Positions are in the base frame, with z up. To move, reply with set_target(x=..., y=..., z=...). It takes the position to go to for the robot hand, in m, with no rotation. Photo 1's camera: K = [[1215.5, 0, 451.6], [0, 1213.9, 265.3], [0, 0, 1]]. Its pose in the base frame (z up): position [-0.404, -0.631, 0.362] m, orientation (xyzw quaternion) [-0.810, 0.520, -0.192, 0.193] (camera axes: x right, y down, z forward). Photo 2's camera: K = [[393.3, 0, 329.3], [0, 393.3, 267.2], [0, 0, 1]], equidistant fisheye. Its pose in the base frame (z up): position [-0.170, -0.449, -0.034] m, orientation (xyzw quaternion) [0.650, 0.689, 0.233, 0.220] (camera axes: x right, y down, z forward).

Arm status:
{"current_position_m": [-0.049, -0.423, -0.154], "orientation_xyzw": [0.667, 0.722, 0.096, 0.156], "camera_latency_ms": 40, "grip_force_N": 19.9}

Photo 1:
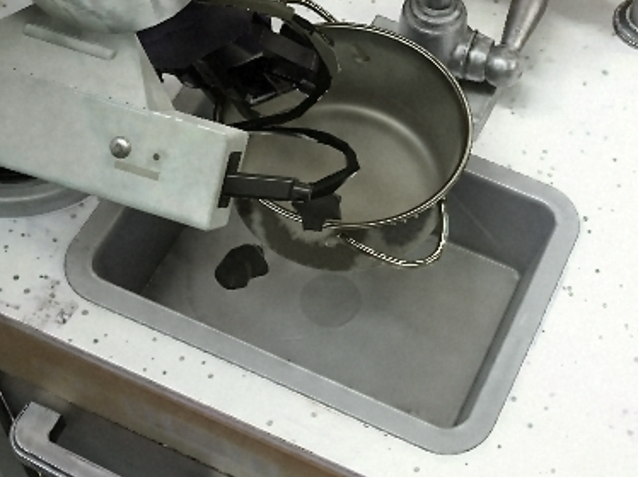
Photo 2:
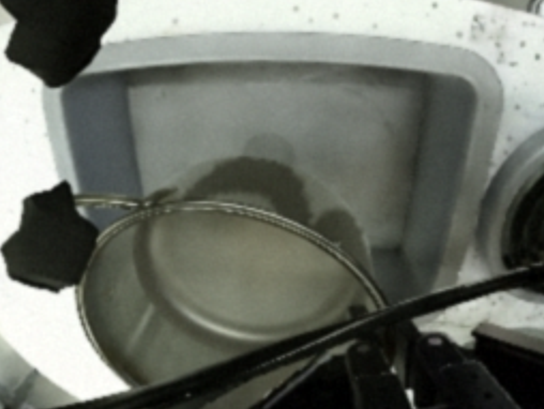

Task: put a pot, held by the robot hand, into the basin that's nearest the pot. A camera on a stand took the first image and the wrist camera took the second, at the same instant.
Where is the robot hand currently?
[-0.049, -0.423, -0.154]
